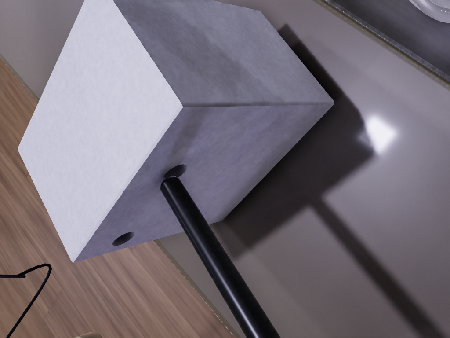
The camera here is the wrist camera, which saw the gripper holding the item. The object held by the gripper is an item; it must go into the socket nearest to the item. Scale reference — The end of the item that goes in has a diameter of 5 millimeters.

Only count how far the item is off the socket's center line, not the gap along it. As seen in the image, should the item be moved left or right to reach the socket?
Right
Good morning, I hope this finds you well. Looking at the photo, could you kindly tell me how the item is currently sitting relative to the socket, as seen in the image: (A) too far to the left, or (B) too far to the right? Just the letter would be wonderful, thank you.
A
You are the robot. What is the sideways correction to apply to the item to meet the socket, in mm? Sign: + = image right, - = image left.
+2 mm
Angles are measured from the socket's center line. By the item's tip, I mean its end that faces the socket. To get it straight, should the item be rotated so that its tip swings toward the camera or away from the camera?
Toward the camera
